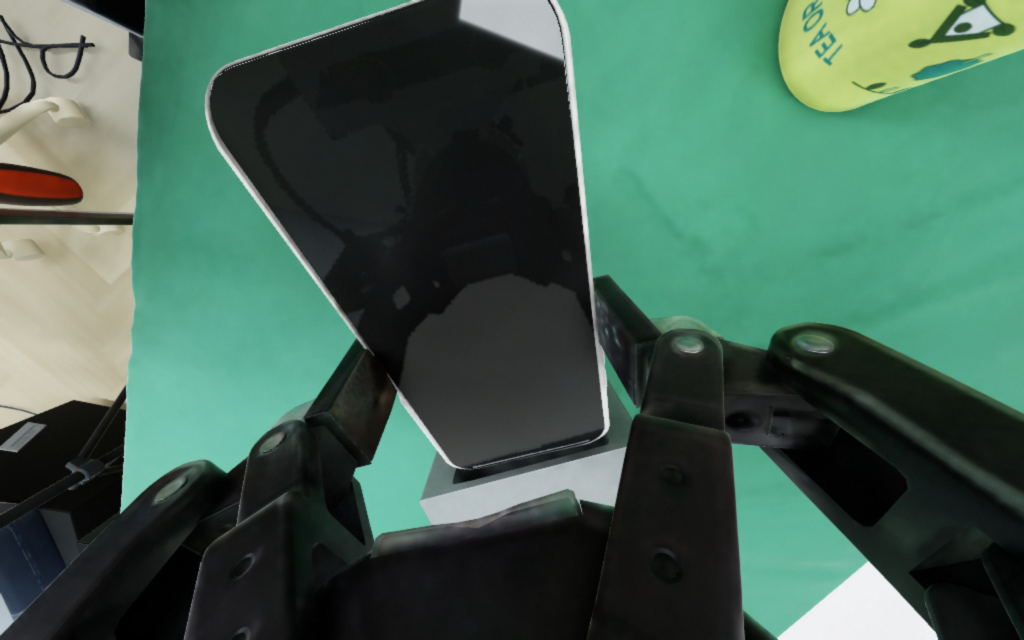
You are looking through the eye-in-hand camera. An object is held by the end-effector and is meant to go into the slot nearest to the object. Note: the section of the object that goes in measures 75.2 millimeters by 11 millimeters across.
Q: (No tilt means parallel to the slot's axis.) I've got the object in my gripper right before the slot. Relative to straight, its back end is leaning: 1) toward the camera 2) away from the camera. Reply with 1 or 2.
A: 1
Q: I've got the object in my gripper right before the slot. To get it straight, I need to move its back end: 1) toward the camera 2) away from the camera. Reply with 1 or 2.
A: 2
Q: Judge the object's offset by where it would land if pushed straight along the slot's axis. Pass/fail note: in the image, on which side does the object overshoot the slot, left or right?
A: Right
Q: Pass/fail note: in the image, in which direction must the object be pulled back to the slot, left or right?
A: Left
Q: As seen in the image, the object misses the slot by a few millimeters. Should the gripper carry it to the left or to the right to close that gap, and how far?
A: To the left, 2 mm
